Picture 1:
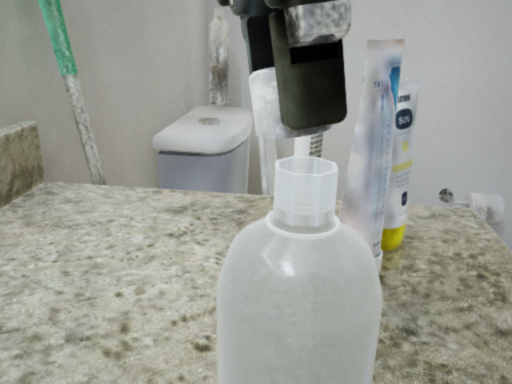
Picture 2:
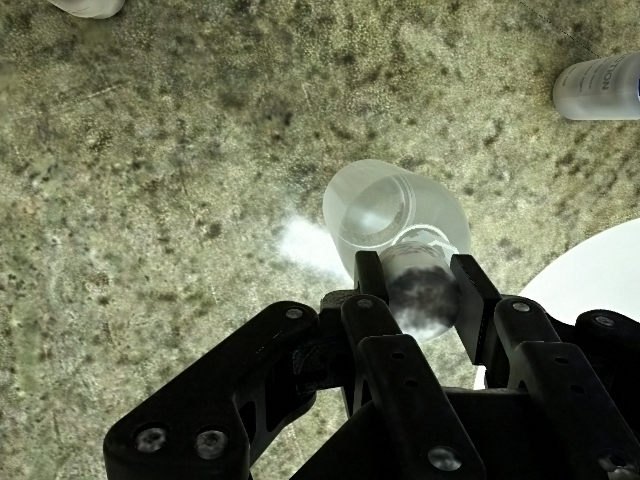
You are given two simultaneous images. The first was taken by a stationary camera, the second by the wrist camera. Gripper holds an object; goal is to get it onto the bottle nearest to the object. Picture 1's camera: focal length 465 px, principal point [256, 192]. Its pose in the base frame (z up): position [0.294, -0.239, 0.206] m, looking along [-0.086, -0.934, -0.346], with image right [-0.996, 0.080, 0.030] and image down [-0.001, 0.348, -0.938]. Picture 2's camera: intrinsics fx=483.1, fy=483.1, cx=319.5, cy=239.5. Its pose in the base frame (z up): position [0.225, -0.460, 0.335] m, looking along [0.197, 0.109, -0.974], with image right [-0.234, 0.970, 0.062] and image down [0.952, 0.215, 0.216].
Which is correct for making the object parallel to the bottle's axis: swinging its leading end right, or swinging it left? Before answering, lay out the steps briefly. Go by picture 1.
Leading end at [294, 129]
10 mm back along its center line: [291, 101]
If it were straight, that would be at [296, 101]
The difference has a component of 4.5 px left
At about 2.78 px/mm, that's 4.5 / 2.78 = 1.6 mm
Its back end leans asin(1.6 / 10) = 9° that way, so its leading end points right
So: Left
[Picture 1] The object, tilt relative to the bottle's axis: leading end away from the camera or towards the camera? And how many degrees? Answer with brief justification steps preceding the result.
If it were straight, the object would be seen about 78° from end-on
It's seen about 78° from end-on
Its back end leans 78 - 78 = 0°
So: 0 degrees
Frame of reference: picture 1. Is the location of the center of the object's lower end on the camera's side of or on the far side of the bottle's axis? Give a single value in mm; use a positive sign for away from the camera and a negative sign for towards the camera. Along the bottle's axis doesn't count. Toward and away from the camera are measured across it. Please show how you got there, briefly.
Picture 1: leading end at [294, 129], bottle at [306, 164]
Picture 2: leading end at [409, 277], bottle at [434, 269]
Let g be the gap along the axis, d the offset away from picture 1's camera, and s the offset to the right in picture 1
s ≈ -4.9 mm
In picture 1 it looks 12.9 mm out along the axis: 0.96 g + 0.29 d = 12.9
In picture 2 it looks -4.5 mm out along the axis: 0.39 g - 0.87 d - 0.3 s = -4.5
Solving: g = 10.0 mm, d = 11.3 mm
So: 11.3
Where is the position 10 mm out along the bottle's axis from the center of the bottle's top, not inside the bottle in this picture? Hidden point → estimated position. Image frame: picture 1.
[307, 137]
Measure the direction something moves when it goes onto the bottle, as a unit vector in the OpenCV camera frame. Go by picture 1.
[-0.03, 0.94, 0.35]
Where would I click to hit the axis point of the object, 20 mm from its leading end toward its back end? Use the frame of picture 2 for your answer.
[418, 304]
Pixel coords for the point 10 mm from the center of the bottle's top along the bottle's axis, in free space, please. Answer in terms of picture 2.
[442, 277]
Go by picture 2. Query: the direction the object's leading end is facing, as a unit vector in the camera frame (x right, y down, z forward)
[0.01, -0.35, 0.94]
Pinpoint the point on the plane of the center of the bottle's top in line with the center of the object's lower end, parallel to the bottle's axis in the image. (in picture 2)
[402, 270]
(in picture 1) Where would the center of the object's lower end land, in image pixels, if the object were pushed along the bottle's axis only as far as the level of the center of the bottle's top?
[292, 155]
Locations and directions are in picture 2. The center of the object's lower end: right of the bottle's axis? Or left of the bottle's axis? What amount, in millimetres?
Left, 12.5 mm
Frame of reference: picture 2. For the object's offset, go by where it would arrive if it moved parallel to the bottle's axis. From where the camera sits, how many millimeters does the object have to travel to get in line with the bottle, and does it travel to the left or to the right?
12.5 mm, to the right
